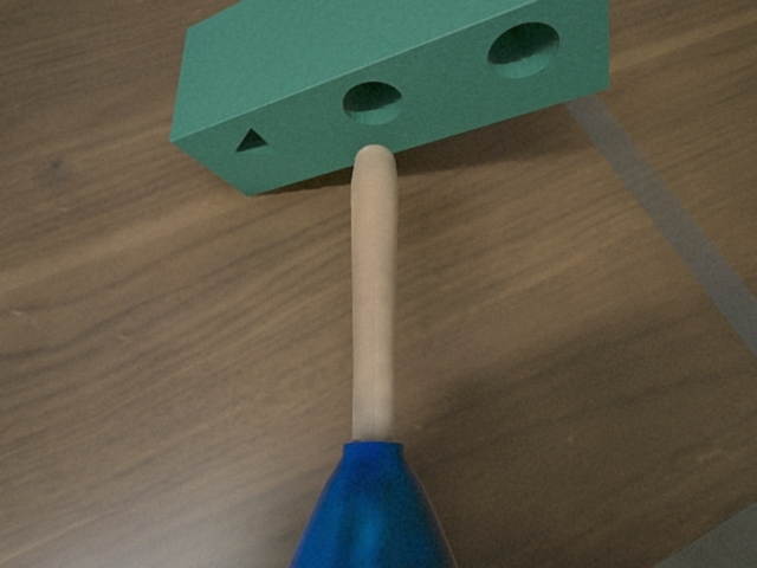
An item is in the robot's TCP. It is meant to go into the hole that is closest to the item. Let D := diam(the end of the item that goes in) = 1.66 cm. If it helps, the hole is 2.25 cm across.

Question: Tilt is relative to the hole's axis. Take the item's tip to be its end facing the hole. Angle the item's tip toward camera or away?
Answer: toward

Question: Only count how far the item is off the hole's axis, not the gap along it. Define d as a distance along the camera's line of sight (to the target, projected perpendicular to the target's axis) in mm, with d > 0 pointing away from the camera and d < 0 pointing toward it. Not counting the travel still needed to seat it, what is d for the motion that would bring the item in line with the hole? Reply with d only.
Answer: -3.9
